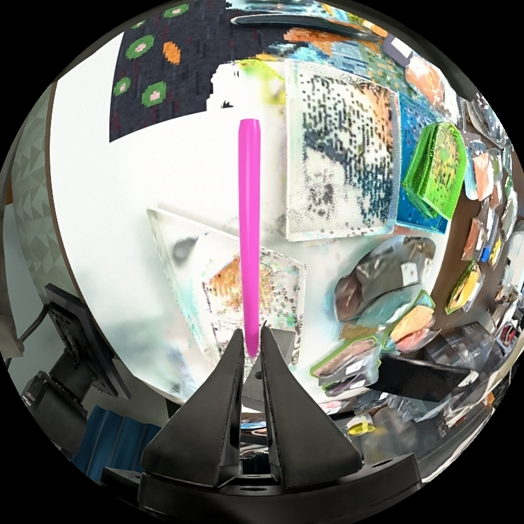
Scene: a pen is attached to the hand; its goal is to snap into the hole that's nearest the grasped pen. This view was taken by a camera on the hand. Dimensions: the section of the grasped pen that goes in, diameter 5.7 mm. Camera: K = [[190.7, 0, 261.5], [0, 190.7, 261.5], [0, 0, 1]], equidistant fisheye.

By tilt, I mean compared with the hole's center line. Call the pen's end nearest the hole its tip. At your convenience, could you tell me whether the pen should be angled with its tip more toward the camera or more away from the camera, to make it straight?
Toward
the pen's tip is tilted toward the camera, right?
no
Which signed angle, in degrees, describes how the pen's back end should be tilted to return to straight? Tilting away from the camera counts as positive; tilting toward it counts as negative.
+7°
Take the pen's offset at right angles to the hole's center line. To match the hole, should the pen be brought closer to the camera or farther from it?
Closer
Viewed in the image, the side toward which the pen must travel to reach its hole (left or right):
Right
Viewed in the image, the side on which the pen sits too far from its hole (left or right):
Left
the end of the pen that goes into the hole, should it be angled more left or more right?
right
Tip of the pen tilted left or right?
Left
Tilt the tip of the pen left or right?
Right
